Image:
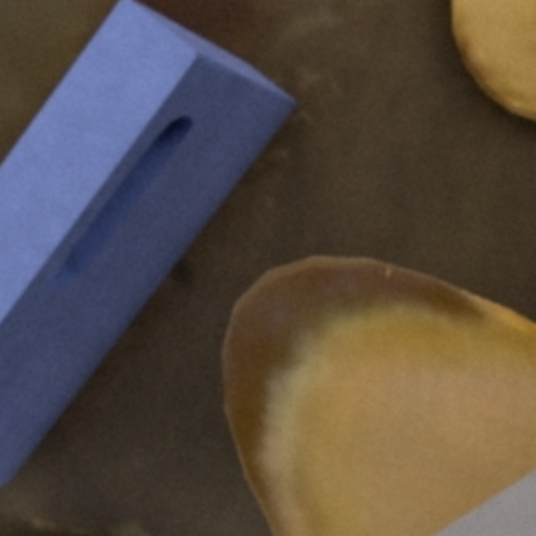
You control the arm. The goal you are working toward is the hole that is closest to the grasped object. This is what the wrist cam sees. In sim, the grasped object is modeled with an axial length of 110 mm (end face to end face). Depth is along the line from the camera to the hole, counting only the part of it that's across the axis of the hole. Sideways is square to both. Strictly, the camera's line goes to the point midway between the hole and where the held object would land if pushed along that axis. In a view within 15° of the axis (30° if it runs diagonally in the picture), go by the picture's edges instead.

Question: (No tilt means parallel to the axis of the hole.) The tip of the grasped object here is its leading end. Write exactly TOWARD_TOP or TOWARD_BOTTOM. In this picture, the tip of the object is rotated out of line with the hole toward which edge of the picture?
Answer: TOWARD_TOP
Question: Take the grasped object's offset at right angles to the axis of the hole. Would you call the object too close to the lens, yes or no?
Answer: Yes
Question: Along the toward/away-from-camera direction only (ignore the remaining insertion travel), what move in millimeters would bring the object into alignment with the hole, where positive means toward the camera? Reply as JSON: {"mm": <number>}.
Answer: {"mm": -9}
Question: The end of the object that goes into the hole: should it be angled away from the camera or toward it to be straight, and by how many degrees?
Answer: Away from the camera, 4°
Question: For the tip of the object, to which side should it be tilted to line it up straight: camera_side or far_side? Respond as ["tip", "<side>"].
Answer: ["tip", "far_side"]
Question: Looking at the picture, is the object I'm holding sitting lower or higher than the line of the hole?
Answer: higher
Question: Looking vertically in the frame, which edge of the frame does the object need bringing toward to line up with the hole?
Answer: The bottom edge
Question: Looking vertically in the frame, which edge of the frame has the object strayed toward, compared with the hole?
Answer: The top edge
